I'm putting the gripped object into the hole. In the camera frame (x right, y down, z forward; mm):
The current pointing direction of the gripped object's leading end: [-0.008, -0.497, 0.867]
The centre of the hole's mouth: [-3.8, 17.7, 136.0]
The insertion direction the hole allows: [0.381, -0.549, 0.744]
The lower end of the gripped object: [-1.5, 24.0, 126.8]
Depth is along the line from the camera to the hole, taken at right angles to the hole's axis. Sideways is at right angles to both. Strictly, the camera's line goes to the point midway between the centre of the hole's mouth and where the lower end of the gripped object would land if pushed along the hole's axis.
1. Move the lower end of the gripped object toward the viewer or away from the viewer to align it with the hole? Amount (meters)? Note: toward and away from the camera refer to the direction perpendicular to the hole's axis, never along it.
away, 0.003 m
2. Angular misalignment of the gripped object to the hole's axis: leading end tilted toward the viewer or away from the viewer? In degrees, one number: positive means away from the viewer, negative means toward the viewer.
15
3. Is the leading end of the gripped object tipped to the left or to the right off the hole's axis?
left
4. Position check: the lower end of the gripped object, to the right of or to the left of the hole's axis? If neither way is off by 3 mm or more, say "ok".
right
